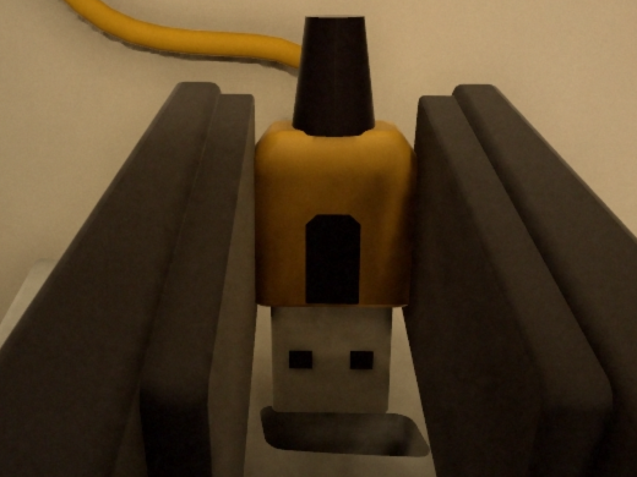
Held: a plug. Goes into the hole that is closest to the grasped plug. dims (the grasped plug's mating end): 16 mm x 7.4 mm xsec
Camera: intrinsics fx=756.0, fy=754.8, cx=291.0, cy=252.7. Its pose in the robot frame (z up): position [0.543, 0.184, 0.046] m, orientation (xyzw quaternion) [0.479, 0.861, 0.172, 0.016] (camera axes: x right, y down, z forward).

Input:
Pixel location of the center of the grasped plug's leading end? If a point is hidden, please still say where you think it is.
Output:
(329, 401)

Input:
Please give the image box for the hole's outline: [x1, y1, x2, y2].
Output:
[257, 404, 435, 458]

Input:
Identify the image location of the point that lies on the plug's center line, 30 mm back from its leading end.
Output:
(333, 118)

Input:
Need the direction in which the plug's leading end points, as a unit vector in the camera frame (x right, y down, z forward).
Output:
[0.01, 0.94, 0.34]

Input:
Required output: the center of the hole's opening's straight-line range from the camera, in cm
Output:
8.3 cm

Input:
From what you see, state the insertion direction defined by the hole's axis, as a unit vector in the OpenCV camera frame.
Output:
[-0.15, 0.95, 0.29]

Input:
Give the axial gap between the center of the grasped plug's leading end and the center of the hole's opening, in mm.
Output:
2.9 mm

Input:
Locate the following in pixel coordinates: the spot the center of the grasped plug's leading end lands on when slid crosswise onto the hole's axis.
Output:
(348, 406)

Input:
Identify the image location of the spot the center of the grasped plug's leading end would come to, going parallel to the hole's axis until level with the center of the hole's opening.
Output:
(325, 425)

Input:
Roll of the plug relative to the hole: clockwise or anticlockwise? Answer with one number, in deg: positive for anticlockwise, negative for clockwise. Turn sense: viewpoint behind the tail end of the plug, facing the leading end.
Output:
-9.7

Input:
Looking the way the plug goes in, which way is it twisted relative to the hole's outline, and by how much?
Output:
Clockwise, 9.7°

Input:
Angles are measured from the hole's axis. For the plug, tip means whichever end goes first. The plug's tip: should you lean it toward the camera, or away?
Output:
toward

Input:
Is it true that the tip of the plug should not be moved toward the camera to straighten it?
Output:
No

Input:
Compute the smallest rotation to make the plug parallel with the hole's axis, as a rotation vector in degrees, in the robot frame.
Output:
[1, -1, -9]

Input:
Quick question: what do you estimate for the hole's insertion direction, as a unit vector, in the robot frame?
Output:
[0.91, 0.41, 0.00]

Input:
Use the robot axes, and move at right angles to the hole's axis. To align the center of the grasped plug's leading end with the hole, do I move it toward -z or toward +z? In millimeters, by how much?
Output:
+z, 0.7 mm

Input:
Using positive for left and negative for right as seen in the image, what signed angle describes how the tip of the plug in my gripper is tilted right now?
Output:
-8.4°

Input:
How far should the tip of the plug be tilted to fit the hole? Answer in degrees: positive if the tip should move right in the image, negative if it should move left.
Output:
-8.4°

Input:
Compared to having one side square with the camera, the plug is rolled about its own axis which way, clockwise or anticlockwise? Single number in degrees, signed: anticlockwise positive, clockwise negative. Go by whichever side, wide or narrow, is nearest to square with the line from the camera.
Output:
1.3

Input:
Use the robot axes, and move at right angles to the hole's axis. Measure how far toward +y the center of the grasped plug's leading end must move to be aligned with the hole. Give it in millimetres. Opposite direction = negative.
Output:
1.7

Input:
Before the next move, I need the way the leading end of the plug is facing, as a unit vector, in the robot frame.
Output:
[0.83, 0.55, -0.03]
